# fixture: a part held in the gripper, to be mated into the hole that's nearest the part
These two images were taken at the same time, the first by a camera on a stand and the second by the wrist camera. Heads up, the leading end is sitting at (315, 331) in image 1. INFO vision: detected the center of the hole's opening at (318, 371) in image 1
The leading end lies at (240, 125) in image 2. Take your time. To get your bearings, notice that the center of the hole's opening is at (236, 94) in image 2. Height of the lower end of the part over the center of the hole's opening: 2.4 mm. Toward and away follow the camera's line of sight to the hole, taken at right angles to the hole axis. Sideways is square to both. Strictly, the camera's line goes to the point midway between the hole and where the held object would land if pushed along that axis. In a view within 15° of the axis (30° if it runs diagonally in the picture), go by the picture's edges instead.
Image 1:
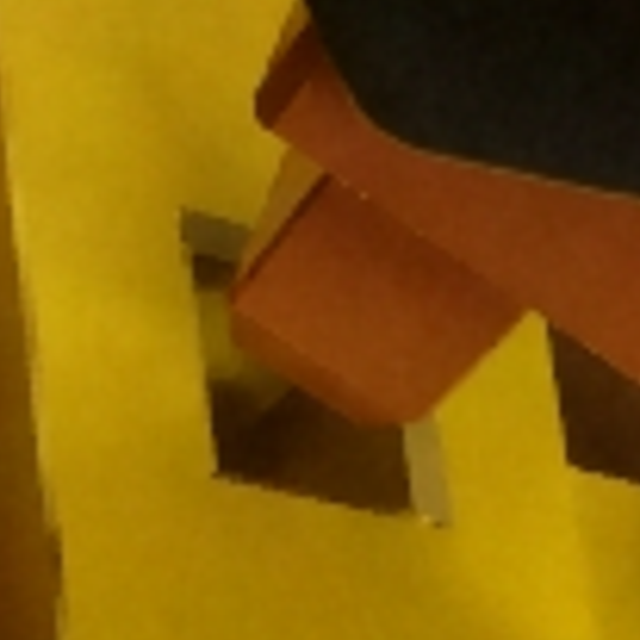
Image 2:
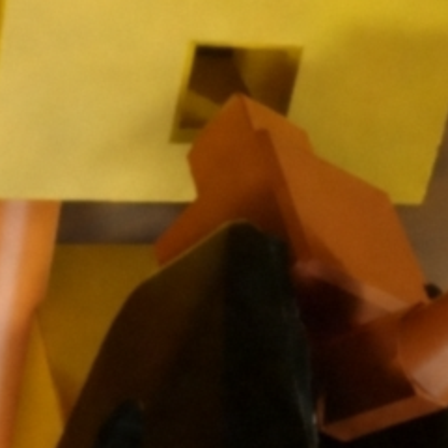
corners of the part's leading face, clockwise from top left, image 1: (260, 212), (417, 317), (370, 451), (206, 347)
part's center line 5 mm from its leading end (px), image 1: (382, 252)
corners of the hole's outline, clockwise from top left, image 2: (194, 45), (296, 51), (275, 140), (175, 138)
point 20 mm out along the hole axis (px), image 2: (298, 221)
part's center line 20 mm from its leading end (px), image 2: (289, 273)
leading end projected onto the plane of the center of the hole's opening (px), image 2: (233, 111)
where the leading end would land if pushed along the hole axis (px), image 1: (279, 364)
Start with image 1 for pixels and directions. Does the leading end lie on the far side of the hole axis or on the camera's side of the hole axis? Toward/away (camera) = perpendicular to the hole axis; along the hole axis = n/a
camera's side
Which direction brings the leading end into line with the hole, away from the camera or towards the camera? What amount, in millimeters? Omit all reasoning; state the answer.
1.3 mm away
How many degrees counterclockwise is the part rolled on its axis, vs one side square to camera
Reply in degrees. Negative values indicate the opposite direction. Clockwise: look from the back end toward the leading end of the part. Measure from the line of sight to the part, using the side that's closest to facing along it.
14.3
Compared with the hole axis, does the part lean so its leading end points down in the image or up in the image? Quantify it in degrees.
5.1° down
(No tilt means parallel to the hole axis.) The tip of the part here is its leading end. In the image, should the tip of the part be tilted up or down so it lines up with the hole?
up
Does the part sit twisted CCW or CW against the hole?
It sits twisted 26.5° CW.
